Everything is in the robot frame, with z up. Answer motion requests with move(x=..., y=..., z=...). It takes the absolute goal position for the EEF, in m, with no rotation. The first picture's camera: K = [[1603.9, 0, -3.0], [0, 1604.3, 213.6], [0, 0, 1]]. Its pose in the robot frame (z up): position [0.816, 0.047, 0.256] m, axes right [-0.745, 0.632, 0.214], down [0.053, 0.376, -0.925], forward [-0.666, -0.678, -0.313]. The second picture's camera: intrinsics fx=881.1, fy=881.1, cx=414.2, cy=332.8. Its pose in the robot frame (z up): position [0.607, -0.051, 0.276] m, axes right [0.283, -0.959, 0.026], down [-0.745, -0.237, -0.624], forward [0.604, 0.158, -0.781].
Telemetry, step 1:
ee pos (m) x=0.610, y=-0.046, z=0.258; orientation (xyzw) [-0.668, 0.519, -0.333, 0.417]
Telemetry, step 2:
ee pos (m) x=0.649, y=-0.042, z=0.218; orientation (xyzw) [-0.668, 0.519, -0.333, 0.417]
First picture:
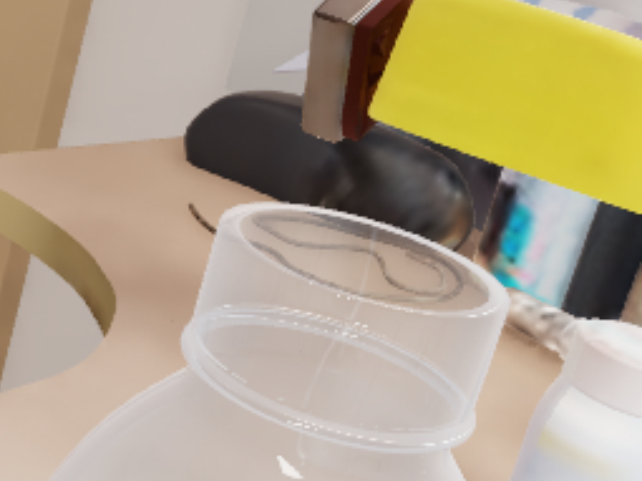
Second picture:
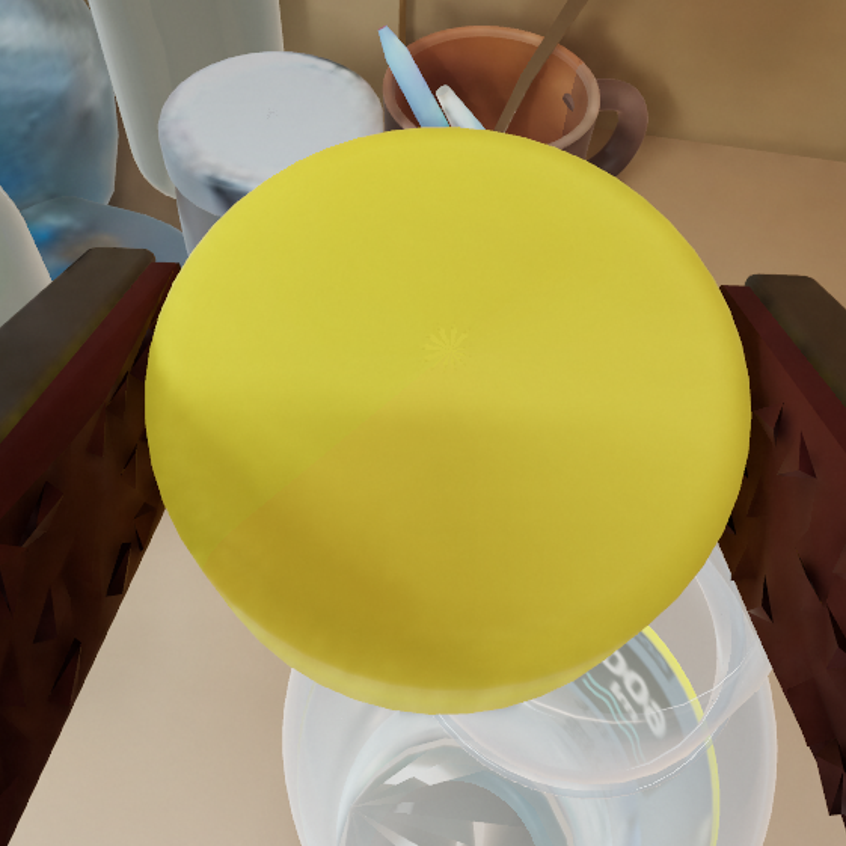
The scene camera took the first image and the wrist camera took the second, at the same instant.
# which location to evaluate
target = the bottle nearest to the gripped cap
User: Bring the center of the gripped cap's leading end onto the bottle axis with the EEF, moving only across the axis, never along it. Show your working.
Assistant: Now at x=0.649, y=-0.042, z=0.218
Move by x=0.005, y=-0.015, z=0.000
x: 0.649 + 0.005 = 0.654
y: -0.042 - 0.015 = -0.057
z: 0.218 + 0.000 = 0.218
Answer: move(x=0.654, y=-0.057, z=0.218)
